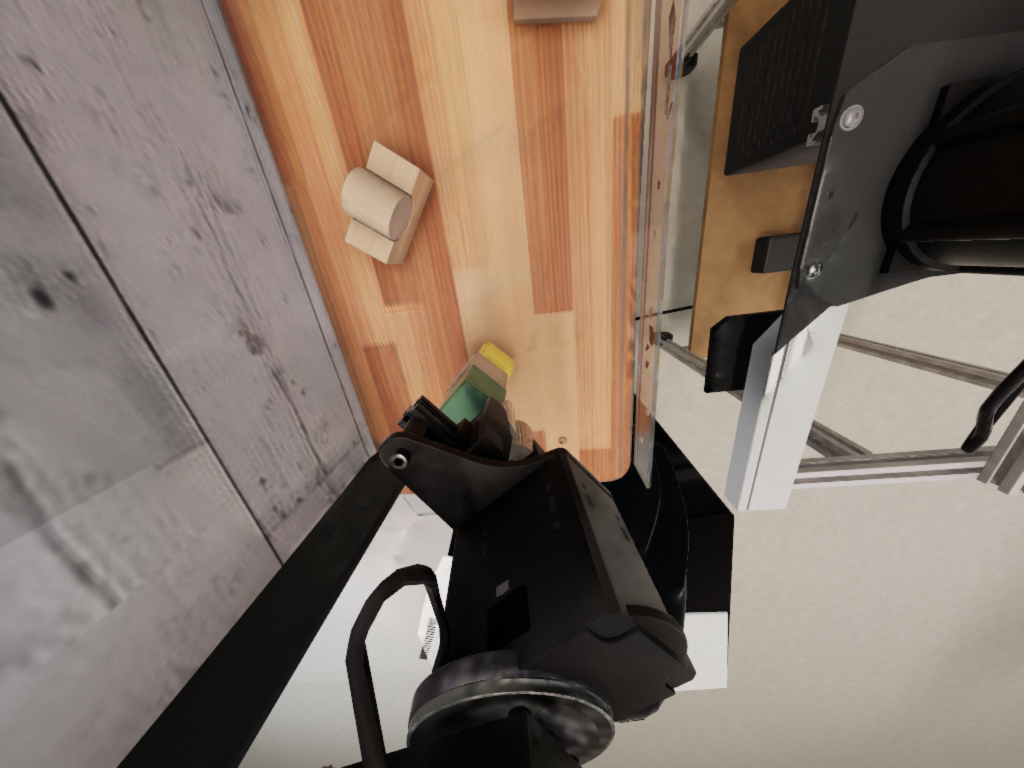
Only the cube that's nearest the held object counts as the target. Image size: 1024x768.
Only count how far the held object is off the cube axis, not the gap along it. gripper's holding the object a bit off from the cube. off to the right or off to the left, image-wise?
to the right
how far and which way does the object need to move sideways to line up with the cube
20.0 mm left
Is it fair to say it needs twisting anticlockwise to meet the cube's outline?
Yes
